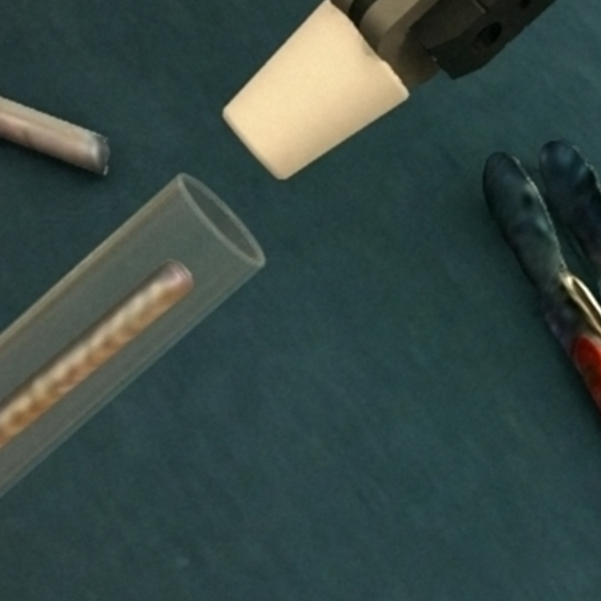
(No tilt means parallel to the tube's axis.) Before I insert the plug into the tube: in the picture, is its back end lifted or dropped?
Dropped
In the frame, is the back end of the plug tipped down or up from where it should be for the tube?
down
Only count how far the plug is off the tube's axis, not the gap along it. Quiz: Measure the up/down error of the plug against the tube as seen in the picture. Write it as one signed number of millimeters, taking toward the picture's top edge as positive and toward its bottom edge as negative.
+5.7 mm
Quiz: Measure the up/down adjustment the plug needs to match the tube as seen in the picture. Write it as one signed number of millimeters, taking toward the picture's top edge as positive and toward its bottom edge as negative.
-5.7 mm
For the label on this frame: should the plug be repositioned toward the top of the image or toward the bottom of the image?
Bottom
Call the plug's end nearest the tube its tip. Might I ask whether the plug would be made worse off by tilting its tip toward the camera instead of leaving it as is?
Yes
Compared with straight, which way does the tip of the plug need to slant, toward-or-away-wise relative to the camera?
Away from the camera
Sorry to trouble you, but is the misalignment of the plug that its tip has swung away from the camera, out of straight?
No
